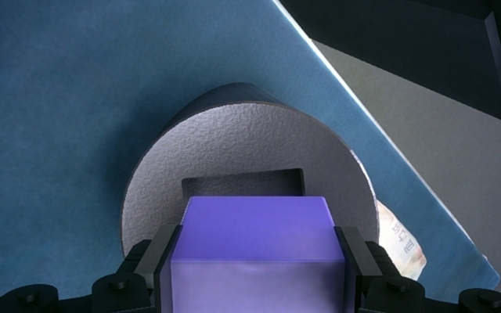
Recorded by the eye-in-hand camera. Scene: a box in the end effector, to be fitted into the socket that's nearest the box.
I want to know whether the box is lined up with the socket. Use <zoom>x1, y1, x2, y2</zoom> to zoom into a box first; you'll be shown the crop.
<zoom>120, 13, 420, 313</zoom>
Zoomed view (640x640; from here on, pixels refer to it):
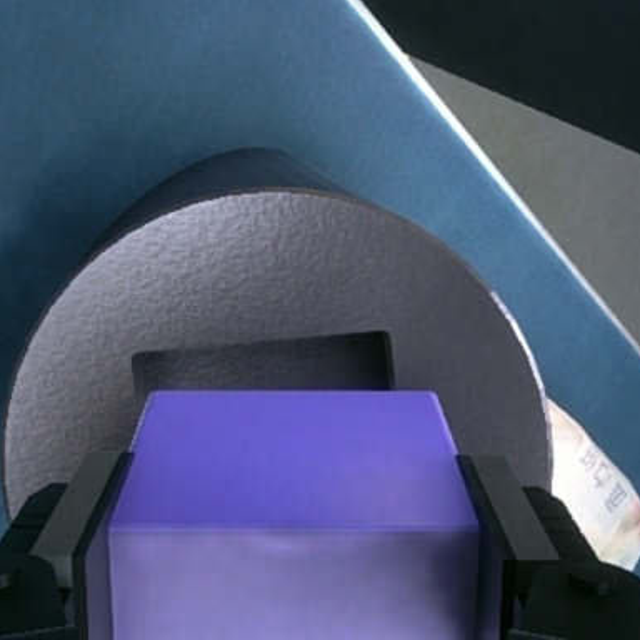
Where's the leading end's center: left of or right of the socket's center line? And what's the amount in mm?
4.5 mm right
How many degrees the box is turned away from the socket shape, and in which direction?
5° clockwise
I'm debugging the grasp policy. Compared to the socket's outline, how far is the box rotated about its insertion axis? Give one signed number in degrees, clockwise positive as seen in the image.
5°
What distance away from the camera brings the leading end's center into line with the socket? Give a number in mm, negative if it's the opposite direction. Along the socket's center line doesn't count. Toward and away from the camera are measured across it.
-3.3
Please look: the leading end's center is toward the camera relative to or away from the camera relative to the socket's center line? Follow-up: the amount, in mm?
3.3 mm away
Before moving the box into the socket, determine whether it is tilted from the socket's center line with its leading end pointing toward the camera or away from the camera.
Toward
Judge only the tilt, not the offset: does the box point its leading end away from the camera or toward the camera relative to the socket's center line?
Toward
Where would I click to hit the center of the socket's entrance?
[275, 466]
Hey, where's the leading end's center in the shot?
[296, 517]
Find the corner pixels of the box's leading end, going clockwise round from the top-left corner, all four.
[149, 388], [441, 387], [432, 636], [161, 637]
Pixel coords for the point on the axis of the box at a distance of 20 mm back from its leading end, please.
[297, 575]
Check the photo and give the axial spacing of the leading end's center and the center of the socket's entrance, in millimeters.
21.2
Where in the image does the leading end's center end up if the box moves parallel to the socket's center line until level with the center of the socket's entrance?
[296, 483]
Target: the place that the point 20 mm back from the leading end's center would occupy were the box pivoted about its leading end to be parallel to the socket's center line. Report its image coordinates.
[296, 556]
